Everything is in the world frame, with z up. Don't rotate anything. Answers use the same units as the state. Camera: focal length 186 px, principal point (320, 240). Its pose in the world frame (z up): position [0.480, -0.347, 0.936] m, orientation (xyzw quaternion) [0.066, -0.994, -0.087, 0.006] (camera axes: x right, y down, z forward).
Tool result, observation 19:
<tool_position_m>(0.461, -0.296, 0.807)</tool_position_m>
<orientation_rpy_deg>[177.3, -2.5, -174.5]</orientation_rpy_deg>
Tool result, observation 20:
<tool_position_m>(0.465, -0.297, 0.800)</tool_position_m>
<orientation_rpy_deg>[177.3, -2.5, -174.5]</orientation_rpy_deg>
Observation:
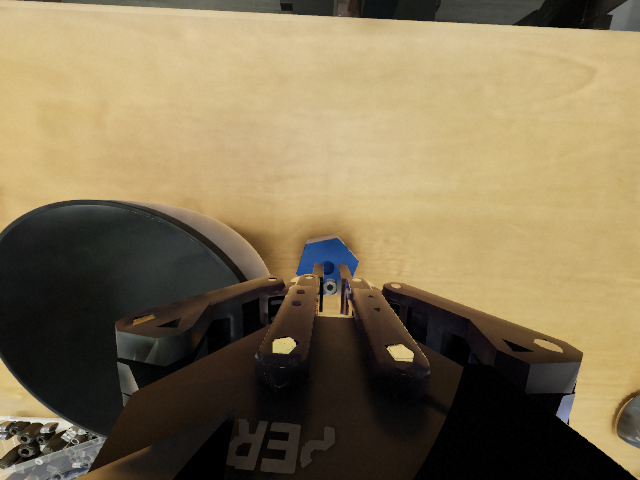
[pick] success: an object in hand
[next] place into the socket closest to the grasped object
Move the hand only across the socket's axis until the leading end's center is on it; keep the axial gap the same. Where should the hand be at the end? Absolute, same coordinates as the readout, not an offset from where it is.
(0.467, -0.303, 0.800)
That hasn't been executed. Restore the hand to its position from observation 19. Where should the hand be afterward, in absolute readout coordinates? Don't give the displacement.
(0.461, -0.296, 0.807)
